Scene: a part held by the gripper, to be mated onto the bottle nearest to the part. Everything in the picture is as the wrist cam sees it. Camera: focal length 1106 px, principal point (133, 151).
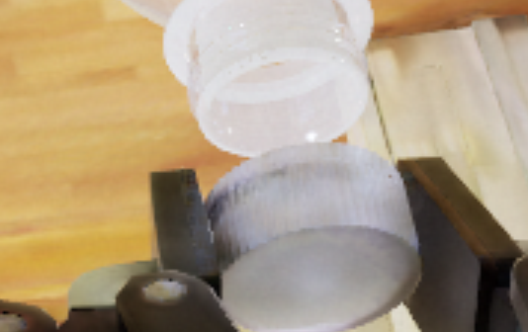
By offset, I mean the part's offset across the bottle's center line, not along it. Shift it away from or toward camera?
Toward
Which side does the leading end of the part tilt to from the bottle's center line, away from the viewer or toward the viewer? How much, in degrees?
5 degrees away
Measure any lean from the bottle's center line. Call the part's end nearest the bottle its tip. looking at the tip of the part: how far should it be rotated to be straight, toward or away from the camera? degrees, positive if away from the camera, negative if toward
-5°
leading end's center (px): (301, 204)
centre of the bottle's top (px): (283, 109)
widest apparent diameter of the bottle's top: 172 px
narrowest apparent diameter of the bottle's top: 99 px
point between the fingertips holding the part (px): (293, 221)
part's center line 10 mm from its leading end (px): (313, 260)
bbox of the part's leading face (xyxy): [201, 139, 403, 261]
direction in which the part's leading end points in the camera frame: [-0.07, -0.77, 0.64]
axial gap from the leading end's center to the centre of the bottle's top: 9.3 mm
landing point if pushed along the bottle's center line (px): (291, 154)
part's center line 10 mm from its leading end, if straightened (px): (313, 263)
